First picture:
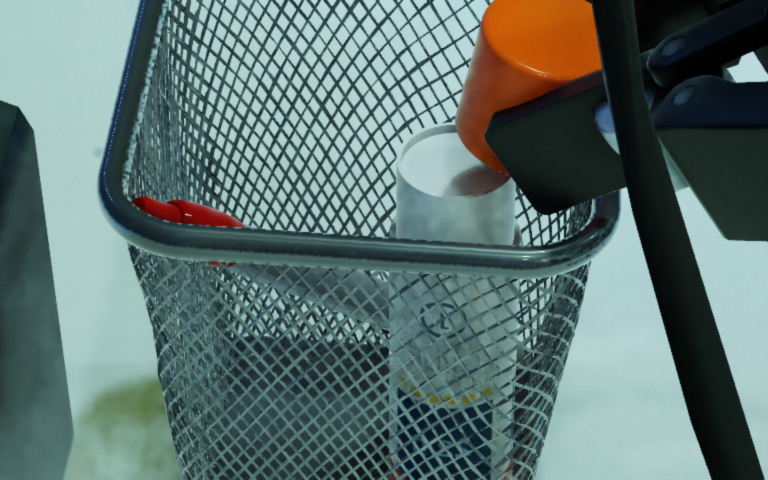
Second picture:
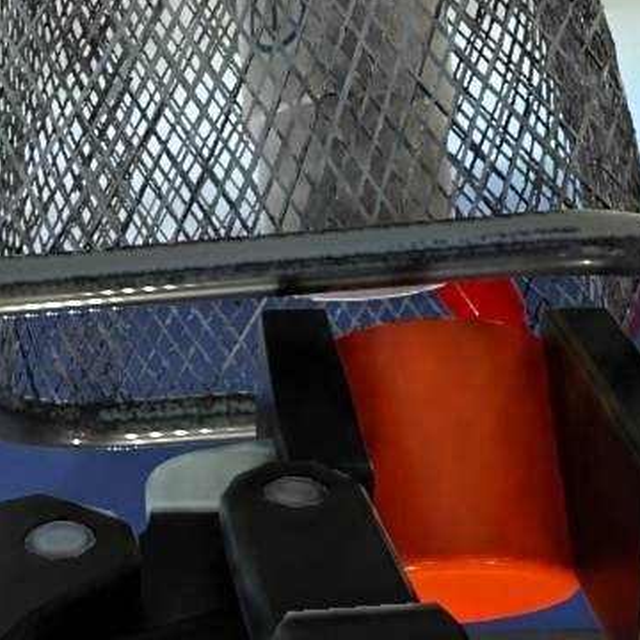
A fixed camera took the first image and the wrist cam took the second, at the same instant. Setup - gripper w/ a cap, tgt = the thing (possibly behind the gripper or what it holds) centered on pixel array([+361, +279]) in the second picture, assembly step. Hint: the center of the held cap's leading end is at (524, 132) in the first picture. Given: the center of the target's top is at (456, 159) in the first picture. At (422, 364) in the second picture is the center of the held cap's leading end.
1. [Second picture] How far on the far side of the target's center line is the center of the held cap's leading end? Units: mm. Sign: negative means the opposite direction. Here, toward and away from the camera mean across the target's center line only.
-13.4
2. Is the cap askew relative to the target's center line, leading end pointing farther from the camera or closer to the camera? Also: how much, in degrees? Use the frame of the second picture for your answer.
10.1° farther
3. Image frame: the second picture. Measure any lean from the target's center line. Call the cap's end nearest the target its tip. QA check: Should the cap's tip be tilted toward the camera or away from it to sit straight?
The tip should be tilted 10.1° toward the camera.
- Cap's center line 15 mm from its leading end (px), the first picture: (541, 73)
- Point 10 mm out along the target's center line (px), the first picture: (457, 119)
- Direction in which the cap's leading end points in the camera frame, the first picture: [-0.18, 0.71, 0.68]
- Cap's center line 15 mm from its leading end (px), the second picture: (437, 499)
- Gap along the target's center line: 13.2 mm
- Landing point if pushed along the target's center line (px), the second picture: (412, 247)
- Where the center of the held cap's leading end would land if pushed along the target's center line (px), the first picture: (521, 184)
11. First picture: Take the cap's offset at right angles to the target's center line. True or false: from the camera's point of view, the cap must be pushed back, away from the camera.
True
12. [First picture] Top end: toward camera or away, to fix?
away
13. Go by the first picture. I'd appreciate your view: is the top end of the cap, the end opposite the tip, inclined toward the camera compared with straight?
Yes
